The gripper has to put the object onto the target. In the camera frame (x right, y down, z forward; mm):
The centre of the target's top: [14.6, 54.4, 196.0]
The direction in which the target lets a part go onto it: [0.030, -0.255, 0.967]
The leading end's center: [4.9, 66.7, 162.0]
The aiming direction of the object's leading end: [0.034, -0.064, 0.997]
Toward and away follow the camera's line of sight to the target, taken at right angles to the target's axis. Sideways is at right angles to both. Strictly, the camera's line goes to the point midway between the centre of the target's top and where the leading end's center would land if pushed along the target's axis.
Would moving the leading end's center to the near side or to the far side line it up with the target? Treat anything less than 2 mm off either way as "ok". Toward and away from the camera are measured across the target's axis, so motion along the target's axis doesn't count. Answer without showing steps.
Near side
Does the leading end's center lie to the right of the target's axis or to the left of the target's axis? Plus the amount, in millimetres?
9 mm left
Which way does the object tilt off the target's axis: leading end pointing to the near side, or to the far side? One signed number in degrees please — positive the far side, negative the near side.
11
